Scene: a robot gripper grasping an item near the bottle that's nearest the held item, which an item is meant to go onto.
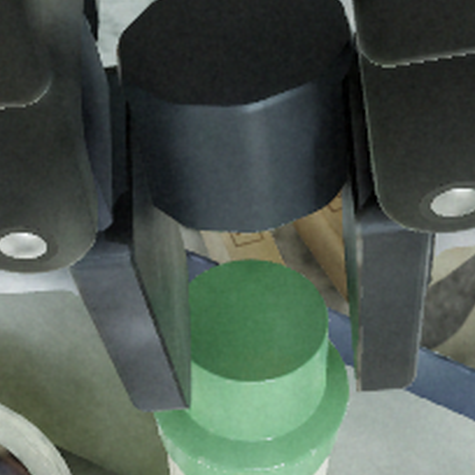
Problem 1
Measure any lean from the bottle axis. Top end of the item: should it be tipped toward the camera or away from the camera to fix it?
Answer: toward

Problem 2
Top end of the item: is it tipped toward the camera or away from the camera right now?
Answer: away

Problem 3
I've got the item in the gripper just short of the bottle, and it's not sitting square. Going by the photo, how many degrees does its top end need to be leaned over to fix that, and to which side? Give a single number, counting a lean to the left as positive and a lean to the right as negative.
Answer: -7°

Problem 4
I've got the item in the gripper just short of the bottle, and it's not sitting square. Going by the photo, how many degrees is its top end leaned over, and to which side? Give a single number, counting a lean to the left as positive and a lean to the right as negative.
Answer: 7°

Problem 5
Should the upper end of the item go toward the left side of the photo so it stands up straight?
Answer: No

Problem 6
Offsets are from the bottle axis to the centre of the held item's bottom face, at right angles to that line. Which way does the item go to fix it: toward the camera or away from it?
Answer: Away from the camera, 3 mm.

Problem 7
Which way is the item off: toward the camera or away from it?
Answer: Toward the camera, 3 mm.

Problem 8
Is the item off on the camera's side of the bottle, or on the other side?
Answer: the camera's side
